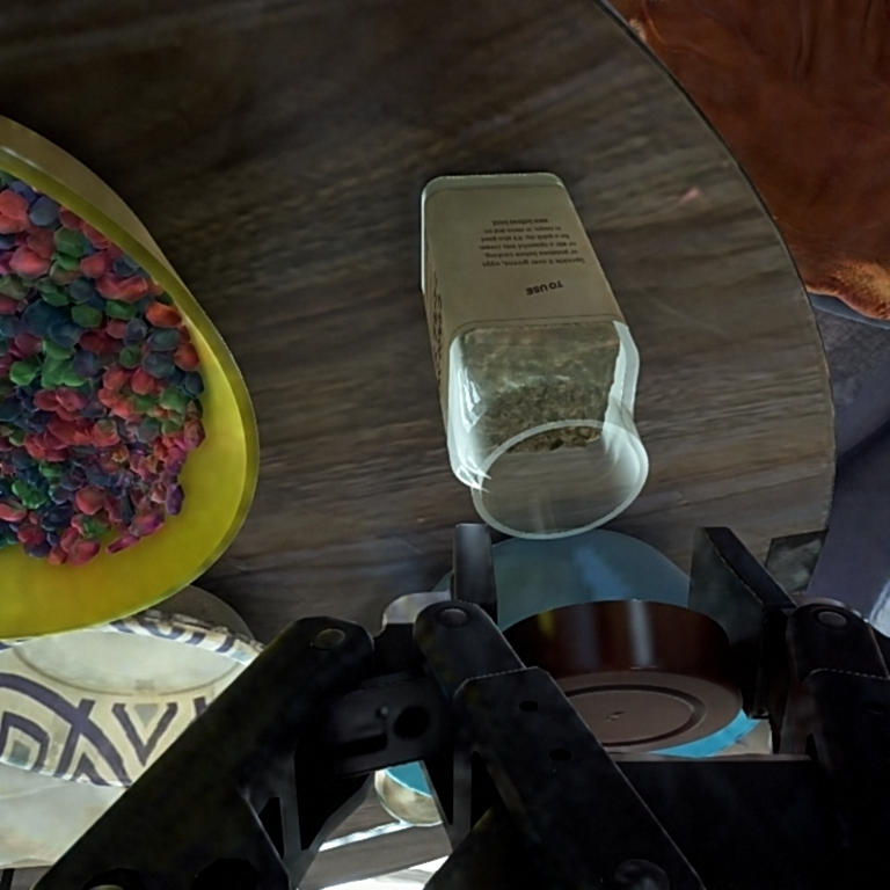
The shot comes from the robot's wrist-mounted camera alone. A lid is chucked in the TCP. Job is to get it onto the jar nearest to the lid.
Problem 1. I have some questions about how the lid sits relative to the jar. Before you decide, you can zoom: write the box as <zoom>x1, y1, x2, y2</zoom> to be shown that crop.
<zoom>300, 240, 820, 760</zoom>
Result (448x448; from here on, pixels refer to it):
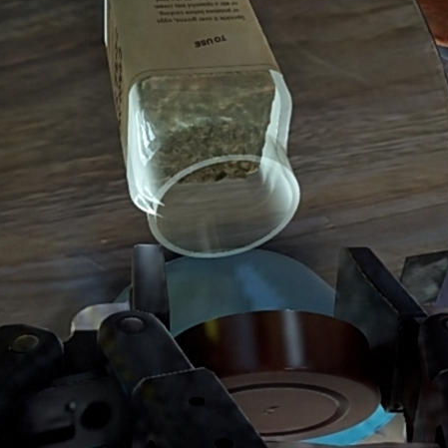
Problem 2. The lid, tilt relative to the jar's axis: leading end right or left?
right
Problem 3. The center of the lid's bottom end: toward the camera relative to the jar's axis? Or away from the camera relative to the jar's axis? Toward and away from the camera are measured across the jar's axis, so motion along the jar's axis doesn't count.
away
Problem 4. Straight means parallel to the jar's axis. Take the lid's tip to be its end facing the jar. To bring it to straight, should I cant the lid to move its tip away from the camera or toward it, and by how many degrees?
Tip away from the camera, 4°
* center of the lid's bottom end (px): (263, 355)
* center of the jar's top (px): (224, 210)
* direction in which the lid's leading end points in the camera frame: [0.01, -0.79, 0.62]
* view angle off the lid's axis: 67 deg
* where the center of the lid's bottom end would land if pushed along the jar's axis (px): (226, 225)
